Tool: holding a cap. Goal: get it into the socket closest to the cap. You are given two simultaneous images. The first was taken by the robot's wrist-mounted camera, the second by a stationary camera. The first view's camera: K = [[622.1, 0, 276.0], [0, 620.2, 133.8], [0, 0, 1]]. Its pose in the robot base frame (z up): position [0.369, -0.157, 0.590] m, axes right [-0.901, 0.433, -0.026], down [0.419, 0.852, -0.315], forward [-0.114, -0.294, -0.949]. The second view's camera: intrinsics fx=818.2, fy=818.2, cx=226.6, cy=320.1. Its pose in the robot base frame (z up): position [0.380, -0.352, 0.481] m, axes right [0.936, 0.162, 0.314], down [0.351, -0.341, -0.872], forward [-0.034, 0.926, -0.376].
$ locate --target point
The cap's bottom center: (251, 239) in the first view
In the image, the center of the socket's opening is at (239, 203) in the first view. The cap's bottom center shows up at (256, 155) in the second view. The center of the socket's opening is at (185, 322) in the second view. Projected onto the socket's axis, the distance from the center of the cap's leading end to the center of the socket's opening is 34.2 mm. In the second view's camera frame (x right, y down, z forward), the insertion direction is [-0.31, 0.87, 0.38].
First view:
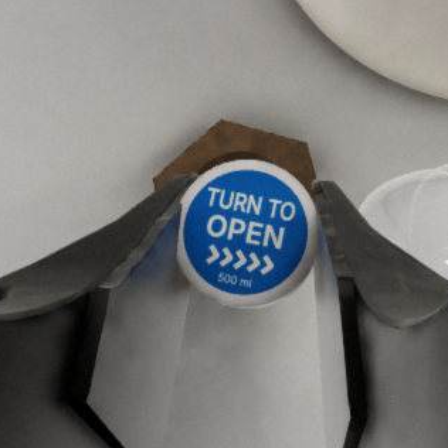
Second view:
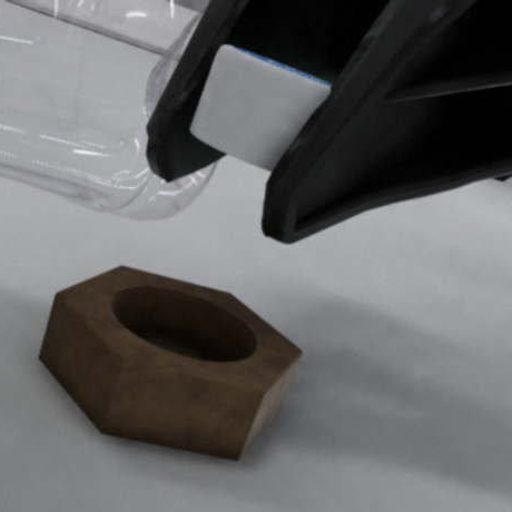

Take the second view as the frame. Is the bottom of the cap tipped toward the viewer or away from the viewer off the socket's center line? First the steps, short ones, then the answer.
Bottom at (256, 155)
10 mm back along its center line: (274, 109)
If it were straight, that would be at (272, 108)
The difference has a component of 0.3 px away from the viewer
At about 0.65 px/mm, that's 0.3 / 0.65 = 0.5 mm
Its top leans asin(0.5 / 10) = 3° that way, so its bottom points toward the viewer
Answer: Toward
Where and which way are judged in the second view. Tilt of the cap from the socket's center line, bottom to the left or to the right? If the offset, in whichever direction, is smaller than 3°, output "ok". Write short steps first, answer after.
Bottom at (256, 155)
10 mm back along its center line: (274, 109)
If it were straight, that would be at (272, 108)
The difference has a component of 1.5 px to the right
At about 4.88 px/mm, that's 1.5 / 4.88 = 0.3 mm
Its top leans asin(0.3 / 10) = 2° that way, so its bottom points to the left
Answer: ok
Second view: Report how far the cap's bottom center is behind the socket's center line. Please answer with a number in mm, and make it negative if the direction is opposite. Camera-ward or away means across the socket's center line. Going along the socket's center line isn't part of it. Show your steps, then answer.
The second view: bottom at (256, 155), socket at (185, 322)
The first view: bottom at (251, 239), socket at (239, 203)
Let g be the gap along the axis, d the offset away from the second view's camera, and s the offset to the right in the second view
s ≈ 2.9 mm
In the second view it looks 37.9 mm out along the axis: 0.92 g + 0.39 d = 37.9
In the first view it looks -8.5 mm out along the axis: 0.22 g - 0.97 d - 0.14 s = -8.5
Solving: g = 34.4 mm, d = 16.1 mm
Answer: 16.1
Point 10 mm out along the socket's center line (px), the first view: (236, 196)
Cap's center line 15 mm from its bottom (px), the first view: (246, 232)
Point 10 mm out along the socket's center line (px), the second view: (199, 278)
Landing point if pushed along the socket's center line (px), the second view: (207, 299)
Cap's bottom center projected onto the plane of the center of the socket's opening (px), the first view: (259, 258)
